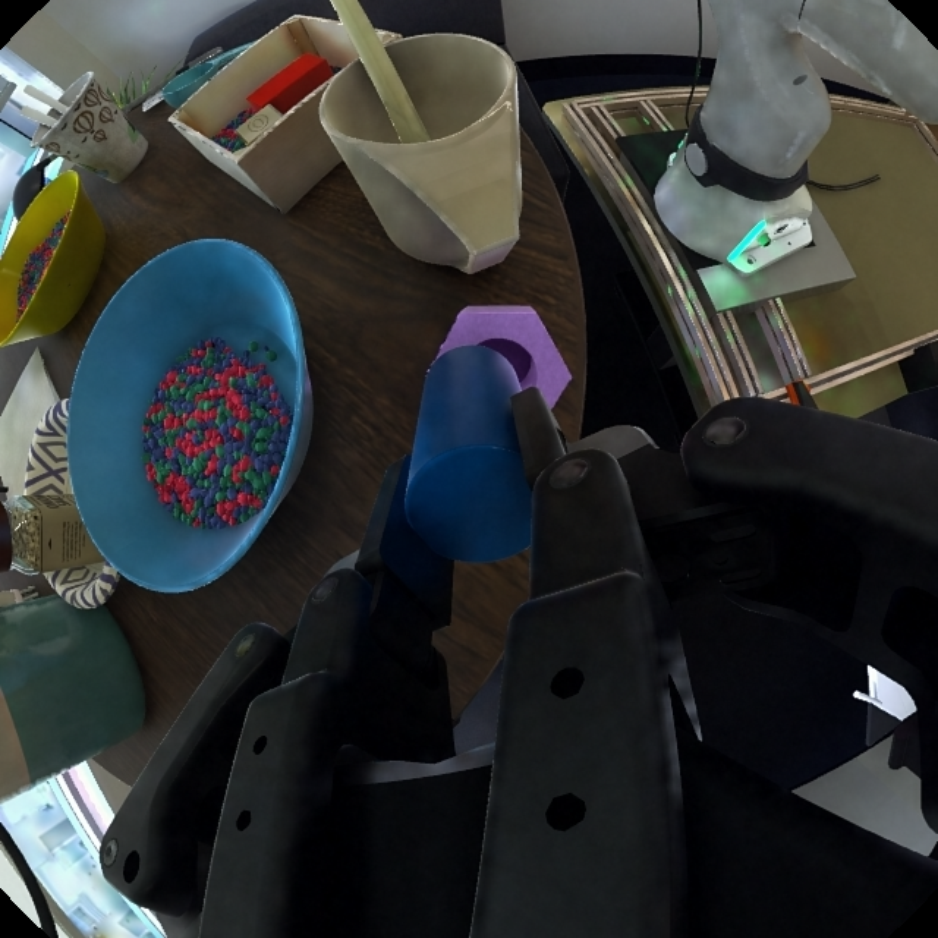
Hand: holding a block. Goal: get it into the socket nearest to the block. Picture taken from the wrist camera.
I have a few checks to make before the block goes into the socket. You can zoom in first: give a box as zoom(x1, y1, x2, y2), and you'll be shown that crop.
zoom(270, 270, 550, 550)
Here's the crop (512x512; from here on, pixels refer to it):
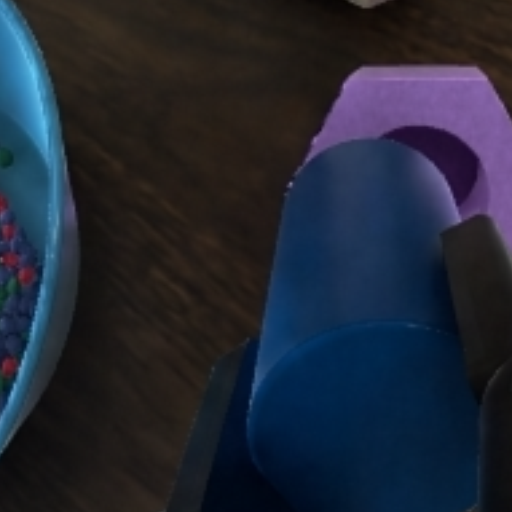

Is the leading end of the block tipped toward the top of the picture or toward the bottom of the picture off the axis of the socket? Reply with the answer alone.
Up

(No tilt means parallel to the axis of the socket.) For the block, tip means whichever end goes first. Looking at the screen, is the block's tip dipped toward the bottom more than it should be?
No

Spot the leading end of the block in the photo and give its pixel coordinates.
(368, 218)

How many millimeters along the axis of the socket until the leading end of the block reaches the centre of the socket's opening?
Hard to tell from nearly end-on: probably 17 to 35 mm. A look from the side would help.

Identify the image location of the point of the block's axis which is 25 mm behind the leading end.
(374, 287)

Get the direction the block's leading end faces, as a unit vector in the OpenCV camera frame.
[-0.02, -0.55, 0.83]

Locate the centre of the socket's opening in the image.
(418, 195)

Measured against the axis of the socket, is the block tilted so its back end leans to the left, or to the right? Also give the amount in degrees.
Right, 5.6°

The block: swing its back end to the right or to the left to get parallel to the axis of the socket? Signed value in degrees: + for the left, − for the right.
5.6

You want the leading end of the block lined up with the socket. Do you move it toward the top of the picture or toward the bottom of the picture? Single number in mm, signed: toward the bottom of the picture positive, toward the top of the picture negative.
3

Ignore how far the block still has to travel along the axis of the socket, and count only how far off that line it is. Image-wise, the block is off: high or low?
High

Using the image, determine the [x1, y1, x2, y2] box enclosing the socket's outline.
[347, 125, 489, 262]

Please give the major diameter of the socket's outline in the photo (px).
142 px

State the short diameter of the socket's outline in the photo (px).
137 px

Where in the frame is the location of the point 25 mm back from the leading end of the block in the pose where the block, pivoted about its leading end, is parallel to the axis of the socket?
(356, 263)
